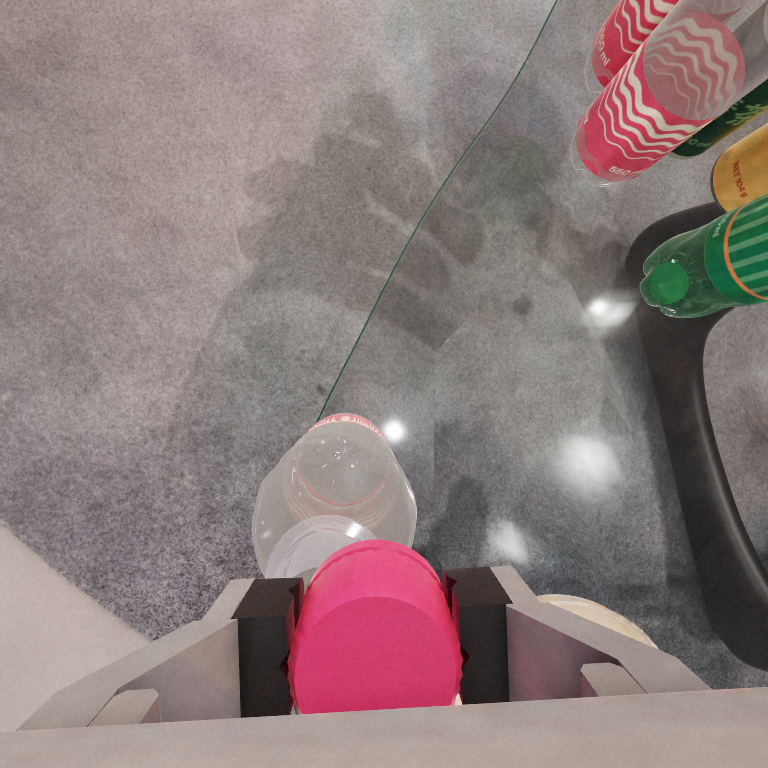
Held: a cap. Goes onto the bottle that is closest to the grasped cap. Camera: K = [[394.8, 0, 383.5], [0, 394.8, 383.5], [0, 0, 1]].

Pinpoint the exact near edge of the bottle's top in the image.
(324, 557)

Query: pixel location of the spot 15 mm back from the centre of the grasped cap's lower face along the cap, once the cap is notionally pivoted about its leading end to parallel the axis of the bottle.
(379, 659)

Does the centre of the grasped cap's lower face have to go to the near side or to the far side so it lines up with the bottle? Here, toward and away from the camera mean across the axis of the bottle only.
far side

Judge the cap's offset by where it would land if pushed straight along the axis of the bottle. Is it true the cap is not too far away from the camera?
Yes

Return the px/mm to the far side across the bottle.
4.5

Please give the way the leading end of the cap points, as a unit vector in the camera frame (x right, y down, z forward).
[-0.03, 0.00, 1.00]

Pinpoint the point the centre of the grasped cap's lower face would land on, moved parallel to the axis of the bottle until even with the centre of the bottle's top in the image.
(374, 599)

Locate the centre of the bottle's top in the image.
(322, 614)

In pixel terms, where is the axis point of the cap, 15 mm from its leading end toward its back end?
(375, 659)

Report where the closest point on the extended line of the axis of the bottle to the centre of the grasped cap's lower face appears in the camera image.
(320, 627)

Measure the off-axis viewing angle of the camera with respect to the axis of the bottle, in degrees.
29.9 degrees

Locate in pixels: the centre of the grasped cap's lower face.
(375, 611)

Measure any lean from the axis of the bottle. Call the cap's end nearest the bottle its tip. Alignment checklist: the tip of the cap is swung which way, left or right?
right

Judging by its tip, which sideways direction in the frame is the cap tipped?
Right
